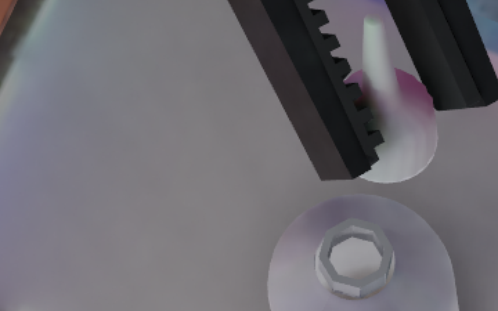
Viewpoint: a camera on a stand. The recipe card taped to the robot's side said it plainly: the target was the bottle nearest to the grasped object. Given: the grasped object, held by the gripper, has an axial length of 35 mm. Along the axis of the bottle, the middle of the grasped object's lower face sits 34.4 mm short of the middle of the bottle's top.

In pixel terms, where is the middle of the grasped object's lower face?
(386, 141)
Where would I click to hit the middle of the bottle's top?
(356, 252)
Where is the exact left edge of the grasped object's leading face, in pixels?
(334, 140)
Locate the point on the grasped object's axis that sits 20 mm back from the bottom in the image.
(380, 73)
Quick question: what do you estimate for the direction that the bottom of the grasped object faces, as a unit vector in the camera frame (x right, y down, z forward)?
[0.04, 0.49, 0.87]
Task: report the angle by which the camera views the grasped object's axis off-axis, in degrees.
32
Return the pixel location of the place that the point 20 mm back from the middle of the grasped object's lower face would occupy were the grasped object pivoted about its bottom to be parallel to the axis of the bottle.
(389, 95)
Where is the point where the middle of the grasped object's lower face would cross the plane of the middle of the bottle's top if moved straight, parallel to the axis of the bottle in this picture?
(381, 211)
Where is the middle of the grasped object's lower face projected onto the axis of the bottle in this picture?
(358, 185)
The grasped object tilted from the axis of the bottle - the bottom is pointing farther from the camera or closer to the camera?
Closer
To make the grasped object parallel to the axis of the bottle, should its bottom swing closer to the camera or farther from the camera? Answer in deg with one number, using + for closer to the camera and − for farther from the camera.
-11
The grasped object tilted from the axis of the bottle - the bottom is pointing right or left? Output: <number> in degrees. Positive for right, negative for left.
4
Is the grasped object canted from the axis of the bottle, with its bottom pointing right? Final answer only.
Yes
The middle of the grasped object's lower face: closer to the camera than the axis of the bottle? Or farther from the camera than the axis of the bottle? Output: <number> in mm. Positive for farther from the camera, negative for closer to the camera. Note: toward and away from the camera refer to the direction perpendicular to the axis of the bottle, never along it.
8
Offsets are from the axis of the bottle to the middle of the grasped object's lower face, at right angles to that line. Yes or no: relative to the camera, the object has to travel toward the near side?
Yes
